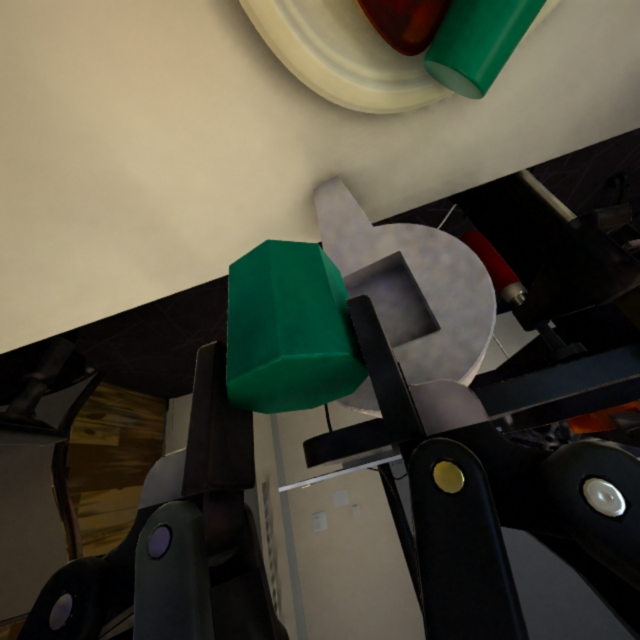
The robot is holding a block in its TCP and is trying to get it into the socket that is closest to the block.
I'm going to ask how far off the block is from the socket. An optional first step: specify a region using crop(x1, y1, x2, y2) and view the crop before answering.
crop(200, 250, 560, 610)
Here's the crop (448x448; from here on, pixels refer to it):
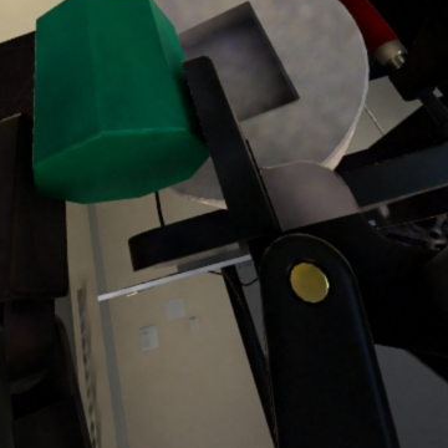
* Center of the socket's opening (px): (216, 68)
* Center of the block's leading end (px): (151, 123)
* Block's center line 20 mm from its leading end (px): (111, 96)
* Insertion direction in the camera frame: [0.42, 0.38, 0.82]
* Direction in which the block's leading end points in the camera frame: [0.51, 0.42, 0.75]
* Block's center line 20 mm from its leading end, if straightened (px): (118, 99)
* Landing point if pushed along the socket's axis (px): (172, 138)
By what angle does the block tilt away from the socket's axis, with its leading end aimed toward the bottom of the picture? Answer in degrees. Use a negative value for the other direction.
3
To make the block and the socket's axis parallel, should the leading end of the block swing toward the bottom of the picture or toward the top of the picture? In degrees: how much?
3° up
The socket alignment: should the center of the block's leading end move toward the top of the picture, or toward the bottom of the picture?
Up
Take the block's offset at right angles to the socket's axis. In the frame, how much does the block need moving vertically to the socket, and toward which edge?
23 mm, toward the top edge
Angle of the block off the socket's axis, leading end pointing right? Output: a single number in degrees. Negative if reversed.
6
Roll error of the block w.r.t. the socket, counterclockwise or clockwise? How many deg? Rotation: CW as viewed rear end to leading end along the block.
0°
